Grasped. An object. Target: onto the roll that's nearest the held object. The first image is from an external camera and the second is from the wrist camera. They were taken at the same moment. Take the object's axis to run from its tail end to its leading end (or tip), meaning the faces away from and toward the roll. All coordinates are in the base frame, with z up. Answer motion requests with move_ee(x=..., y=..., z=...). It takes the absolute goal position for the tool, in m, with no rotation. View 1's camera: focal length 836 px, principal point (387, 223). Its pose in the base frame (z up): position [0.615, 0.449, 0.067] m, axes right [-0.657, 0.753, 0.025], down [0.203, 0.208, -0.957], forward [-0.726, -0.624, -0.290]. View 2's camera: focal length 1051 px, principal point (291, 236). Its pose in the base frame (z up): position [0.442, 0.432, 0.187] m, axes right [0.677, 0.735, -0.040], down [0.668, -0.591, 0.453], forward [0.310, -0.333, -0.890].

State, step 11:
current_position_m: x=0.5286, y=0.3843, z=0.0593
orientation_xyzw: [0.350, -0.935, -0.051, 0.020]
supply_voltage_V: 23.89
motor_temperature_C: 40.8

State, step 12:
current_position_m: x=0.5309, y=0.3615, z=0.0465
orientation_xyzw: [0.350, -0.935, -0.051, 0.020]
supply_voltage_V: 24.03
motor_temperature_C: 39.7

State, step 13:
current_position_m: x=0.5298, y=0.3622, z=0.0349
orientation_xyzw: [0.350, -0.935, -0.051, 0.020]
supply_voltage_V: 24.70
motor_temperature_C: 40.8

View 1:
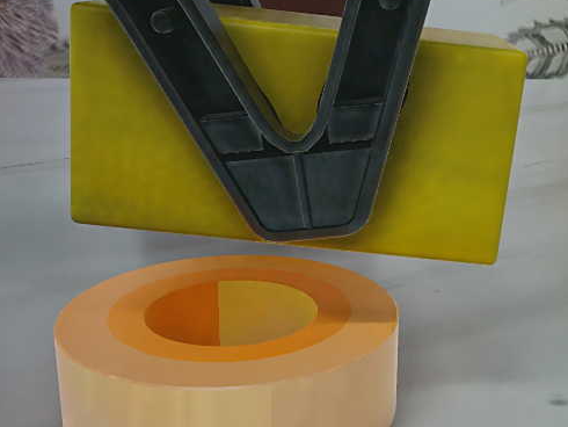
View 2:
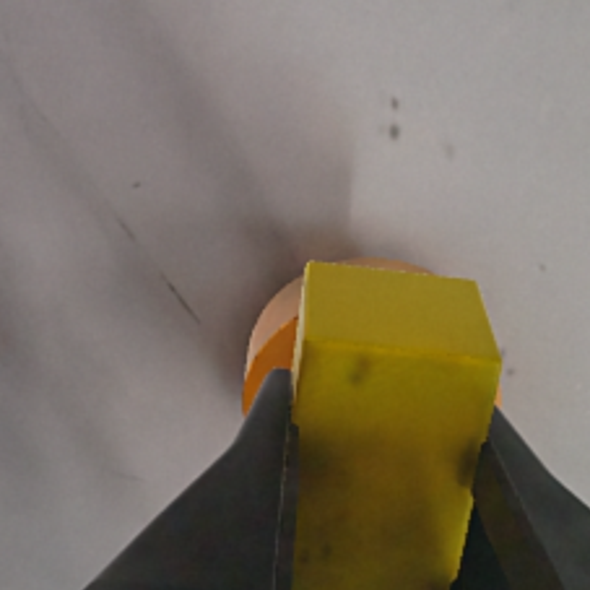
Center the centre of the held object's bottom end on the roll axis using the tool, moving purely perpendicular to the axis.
move_ee(x=0.5378, y=0.3564, z=0.0349)

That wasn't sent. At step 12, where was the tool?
x=0.5309, y=0.3615, z=0.0465
